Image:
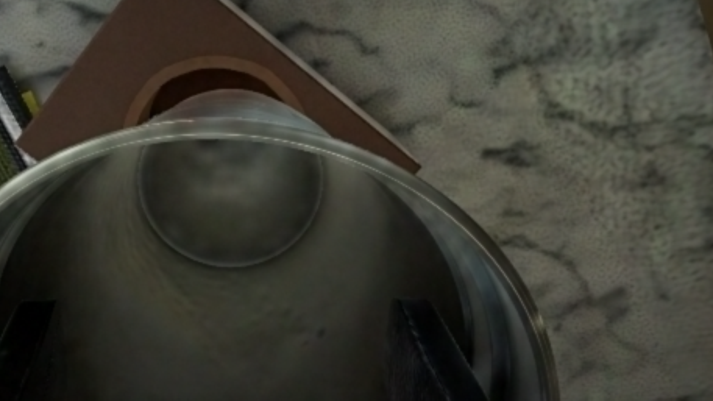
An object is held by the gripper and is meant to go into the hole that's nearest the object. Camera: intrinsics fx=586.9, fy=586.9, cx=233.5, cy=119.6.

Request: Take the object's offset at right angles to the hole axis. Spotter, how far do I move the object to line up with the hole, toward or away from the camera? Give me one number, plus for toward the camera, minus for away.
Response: -7.6 mm

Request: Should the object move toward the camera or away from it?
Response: away

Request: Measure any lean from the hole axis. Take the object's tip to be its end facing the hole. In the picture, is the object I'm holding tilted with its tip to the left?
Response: Yes

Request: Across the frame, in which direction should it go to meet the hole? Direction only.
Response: left

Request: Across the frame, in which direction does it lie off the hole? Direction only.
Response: right

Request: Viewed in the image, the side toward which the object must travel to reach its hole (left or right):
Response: Left
